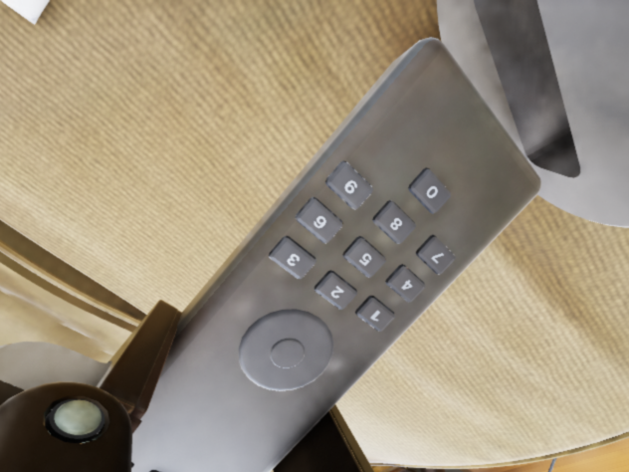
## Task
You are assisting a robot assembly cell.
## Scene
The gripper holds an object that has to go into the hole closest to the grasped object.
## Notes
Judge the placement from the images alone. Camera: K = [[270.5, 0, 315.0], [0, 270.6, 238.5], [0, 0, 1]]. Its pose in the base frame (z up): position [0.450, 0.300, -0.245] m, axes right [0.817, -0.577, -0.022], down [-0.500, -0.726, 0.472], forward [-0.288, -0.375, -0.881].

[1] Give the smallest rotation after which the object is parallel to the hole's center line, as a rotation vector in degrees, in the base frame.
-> [0, -16, -12]
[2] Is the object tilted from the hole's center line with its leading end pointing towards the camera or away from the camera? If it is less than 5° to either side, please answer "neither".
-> away
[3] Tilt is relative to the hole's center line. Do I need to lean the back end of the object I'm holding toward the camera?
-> No.
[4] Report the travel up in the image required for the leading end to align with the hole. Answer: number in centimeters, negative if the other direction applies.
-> 0.00
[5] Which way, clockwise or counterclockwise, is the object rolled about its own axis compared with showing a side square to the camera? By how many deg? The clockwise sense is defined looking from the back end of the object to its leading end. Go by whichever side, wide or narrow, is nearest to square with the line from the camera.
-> 25.8° clockwise
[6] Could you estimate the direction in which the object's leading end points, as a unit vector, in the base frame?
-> [0.94, 0.20, -0.28]
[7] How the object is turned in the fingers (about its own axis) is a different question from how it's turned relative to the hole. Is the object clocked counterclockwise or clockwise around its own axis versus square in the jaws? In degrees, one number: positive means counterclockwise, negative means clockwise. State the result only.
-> 1.1
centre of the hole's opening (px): (526, 85)
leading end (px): (475, 118)
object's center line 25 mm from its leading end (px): (401, 200)
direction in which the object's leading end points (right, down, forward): [0.66, -0.75, -0.10]
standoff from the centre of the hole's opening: 1.14 cm
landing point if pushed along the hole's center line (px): (526, 86)
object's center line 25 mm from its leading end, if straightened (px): (380, 179)
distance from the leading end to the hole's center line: 0.03 cm
